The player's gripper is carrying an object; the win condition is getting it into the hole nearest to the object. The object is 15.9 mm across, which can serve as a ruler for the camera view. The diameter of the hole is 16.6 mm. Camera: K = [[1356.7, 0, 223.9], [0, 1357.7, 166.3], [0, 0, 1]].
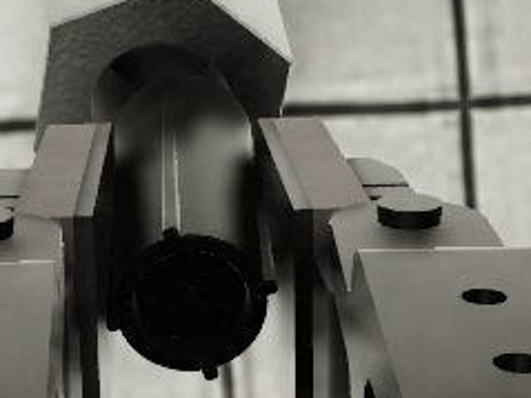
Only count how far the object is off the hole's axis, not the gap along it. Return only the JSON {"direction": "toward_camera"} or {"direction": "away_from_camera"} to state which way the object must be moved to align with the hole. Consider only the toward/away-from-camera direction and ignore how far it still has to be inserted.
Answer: {"direction": "toward_camera"}
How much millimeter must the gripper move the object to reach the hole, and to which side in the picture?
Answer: 2.3 mm to the left
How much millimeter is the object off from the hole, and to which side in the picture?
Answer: 2.3 mm to the right
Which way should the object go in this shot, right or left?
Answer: It should go left.
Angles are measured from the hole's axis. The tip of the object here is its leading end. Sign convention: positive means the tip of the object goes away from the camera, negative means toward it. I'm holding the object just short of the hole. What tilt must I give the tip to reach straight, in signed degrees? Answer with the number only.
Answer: -5
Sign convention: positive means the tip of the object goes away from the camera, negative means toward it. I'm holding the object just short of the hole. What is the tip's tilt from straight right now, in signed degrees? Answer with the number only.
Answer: 5
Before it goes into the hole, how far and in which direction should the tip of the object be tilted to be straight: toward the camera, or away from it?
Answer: 5° toward the camera
